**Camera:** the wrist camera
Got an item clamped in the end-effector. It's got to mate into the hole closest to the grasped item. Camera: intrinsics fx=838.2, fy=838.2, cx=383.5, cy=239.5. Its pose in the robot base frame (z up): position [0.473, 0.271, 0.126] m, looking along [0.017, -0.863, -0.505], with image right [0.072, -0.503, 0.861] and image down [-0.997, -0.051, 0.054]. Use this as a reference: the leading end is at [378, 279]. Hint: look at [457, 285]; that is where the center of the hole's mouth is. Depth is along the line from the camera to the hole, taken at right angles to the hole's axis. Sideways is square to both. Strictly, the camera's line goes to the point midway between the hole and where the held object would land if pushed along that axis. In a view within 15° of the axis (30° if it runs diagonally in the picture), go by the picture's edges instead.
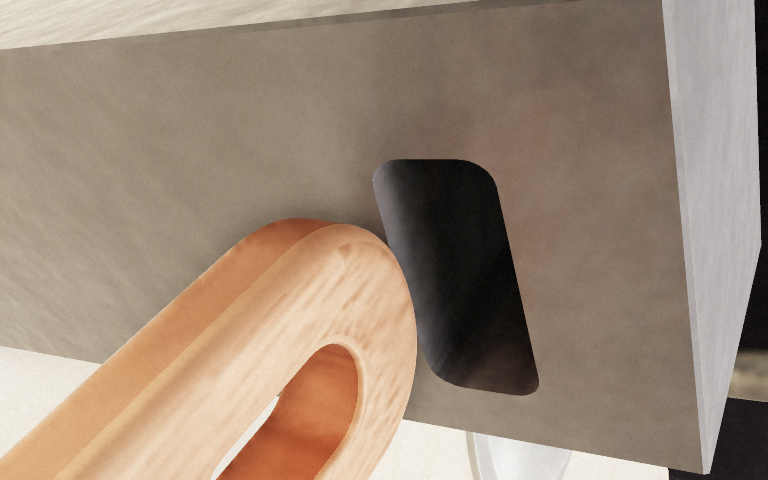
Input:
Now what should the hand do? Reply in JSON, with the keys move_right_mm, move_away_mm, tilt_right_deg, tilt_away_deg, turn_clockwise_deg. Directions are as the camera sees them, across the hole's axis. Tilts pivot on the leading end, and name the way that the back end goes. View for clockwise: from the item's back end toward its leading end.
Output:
{"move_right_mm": 6.5, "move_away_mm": -3.2, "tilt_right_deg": 4, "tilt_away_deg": -4, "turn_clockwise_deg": -1}
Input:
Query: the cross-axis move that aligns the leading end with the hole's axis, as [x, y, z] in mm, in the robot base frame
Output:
[-1.3, -1.0, 7.0]
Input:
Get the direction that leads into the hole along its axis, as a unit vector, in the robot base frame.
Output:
[0.61, -0.79, 0.00]
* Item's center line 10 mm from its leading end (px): [319, 347]
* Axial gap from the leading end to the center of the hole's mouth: 0.0021 m
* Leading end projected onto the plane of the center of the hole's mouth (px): [388, 266]
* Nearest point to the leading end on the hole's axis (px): [448, 299]
